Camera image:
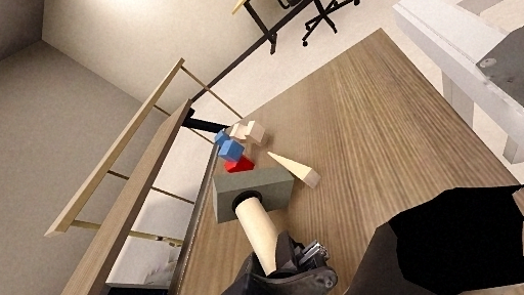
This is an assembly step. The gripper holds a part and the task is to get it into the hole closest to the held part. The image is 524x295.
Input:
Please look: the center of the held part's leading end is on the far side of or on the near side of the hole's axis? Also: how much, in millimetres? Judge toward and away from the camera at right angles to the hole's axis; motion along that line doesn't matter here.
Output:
near side, 1.7 mm

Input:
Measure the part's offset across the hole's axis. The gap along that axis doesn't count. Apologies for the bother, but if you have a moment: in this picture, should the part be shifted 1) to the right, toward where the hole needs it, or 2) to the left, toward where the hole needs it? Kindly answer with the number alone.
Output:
1

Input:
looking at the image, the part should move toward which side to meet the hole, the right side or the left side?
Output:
the right side

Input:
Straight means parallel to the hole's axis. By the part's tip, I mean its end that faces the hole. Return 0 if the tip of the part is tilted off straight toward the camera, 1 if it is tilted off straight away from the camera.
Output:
0

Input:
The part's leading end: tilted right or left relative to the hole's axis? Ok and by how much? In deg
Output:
left, 5 degrees

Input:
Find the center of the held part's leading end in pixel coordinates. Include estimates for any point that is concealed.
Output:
[246, 205]

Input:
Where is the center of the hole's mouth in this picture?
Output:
[247, 202]

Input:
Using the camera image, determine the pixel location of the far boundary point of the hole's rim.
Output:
[251, 210]

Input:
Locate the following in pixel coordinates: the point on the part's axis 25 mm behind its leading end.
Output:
[257, 224]

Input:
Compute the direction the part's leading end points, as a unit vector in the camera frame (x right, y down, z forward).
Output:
[-0.50, -0.60, 0.62]

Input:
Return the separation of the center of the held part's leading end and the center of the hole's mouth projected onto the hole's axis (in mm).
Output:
4.6 mm

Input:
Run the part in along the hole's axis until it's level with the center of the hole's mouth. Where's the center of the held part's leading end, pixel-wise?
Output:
[245, 202]

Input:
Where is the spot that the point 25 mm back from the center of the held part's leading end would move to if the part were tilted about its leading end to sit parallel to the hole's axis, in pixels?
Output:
[254, 222]
